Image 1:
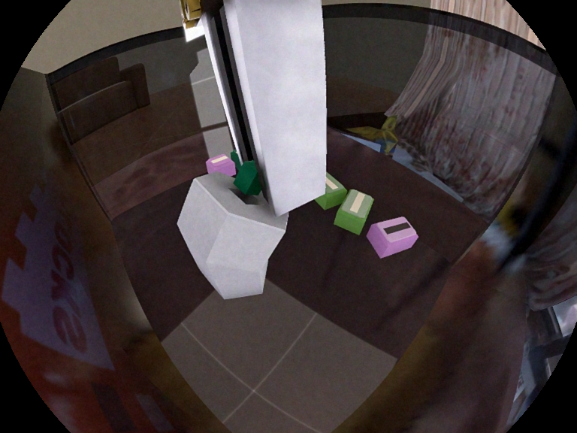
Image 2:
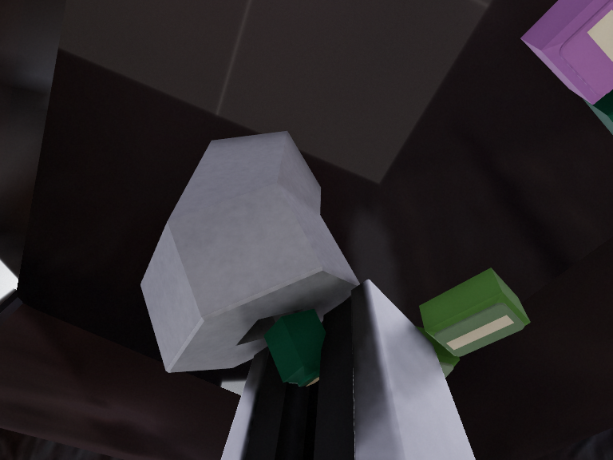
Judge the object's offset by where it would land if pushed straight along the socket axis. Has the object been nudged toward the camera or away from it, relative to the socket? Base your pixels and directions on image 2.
Toward it
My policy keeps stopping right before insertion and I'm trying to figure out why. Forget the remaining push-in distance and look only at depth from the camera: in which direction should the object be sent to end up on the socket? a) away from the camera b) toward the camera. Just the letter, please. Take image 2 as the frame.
a
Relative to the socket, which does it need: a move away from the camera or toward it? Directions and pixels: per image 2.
away
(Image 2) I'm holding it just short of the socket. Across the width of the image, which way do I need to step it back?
To the left.
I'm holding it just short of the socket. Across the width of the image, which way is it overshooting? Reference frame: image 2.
To the right.
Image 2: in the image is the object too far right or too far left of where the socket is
too far right
